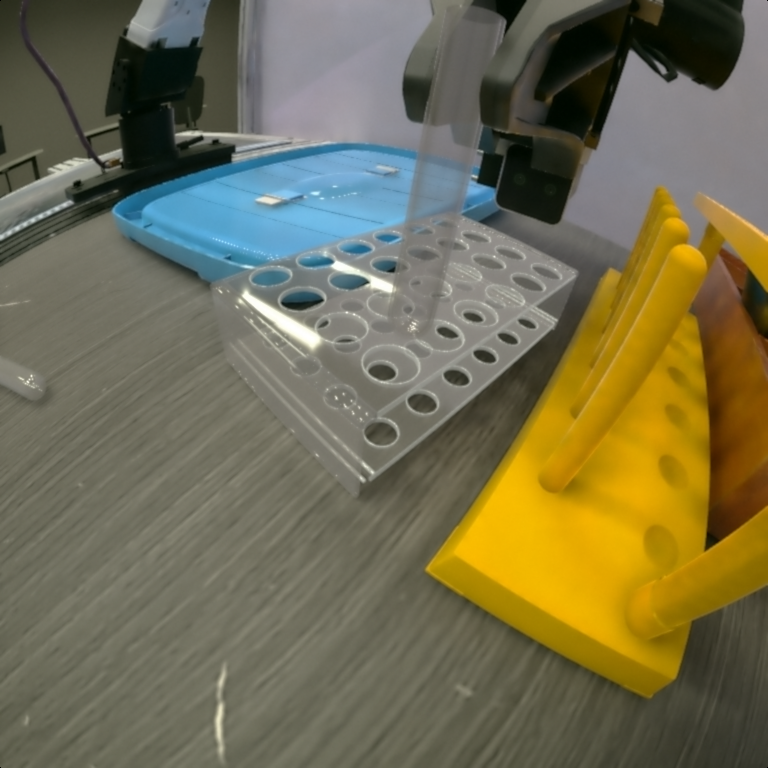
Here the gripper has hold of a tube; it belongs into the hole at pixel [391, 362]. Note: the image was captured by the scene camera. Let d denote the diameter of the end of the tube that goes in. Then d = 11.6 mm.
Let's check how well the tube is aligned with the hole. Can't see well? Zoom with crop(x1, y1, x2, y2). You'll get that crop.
crop(290, 190, 540, 440)
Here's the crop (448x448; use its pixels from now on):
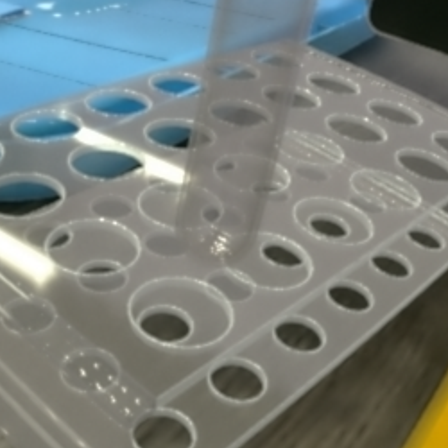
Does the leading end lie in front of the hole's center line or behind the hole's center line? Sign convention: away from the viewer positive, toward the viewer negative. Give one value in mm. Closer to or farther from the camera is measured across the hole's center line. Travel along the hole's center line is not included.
8.9
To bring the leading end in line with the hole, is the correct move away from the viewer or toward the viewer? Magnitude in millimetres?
8.9 mm toward
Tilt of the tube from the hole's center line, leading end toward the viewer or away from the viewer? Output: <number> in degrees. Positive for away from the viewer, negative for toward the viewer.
-5
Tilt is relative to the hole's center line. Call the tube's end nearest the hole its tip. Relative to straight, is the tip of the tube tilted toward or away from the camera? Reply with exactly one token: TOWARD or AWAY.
TOWARD
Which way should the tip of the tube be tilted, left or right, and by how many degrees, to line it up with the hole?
Right, 3 degrees
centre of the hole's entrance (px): [181, 309]
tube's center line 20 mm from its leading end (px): [237, 132]
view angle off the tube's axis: 59 degrees
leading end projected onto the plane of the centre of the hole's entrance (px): [206, 272]
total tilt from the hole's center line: 6 degrees
